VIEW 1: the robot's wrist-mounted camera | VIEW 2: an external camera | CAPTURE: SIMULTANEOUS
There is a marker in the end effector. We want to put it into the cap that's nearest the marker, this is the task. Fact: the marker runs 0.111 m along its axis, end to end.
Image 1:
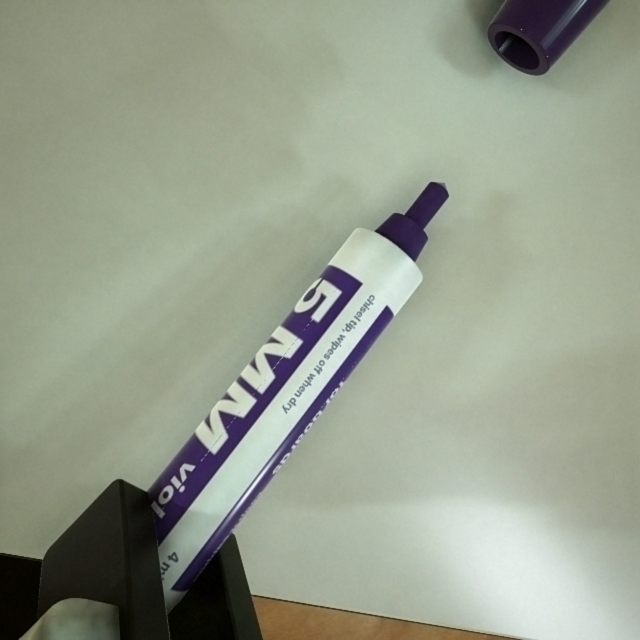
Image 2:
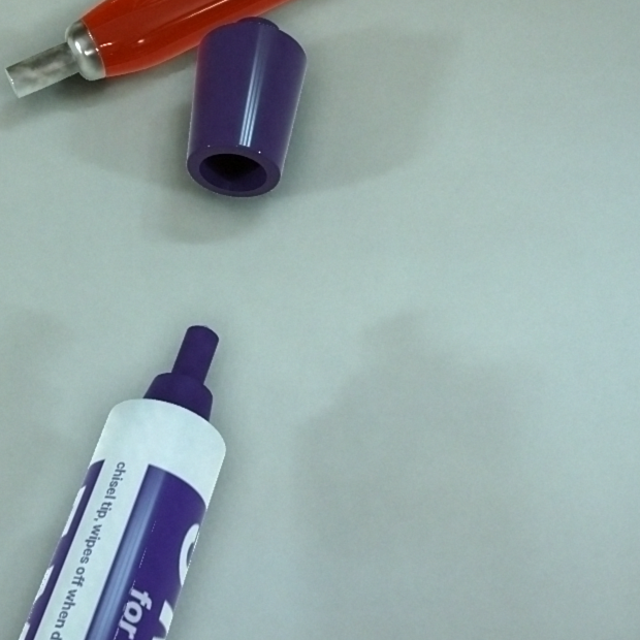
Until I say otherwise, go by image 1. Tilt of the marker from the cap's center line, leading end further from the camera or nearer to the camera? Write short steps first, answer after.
If it were straight, the marker would be seen about 78° from end-on
It's seen about 66° from end-on
Its back end leans 78 - 66 = 12° nearer to the camera, so its leading end points further from the camera
So: further

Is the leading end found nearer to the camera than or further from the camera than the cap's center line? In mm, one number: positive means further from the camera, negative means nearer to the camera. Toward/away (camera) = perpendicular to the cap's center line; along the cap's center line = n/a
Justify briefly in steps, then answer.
Image 1: leading end at (444, 182), cap at (516, 50)
Image 2: leading end at (206, 325), cap at (233, 173)
Let g be the gap along the axis, d the offset away from image 1's camera, and s the offset to the right in image 1
s ≈ 4.8 mm
In image 1 it looks 26.3 mm out along the axis: 0.91 g + 0.41 d - 0.01 s = 26.3
In image 2 it looks -0.1 mm across the axis (right is positive): 0.66 d + 0.75 s = -0.1
Solving: g = 31.5 mm, d = -5.6 mm
So: -5.6

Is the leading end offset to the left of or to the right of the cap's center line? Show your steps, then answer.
Leading end at (444, 182), cap at (516, 50)
Gap along the axis ≈ 31.4 mm
Pushed straight in, it lands at (543, 54)
Its miss has a component of 23.6 px to the right
Scale that way ≈ 4.9 px/mm
Offset = 23.6 / 4.9 = 4.8 mm
So: right
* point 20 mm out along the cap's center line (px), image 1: (456, 129)
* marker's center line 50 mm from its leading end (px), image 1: (294, 376)
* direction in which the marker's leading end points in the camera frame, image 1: [0.61, -0.78, 0.11]
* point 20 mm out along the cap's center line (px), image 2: (214, 280)
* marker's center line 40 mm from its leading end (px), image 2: (119, 567)
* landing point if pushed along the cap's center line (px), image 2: (236, 147)

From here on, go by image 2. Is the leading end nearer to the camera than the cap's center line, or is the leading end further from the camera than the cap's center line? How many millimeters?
nearer, 7.5 mm
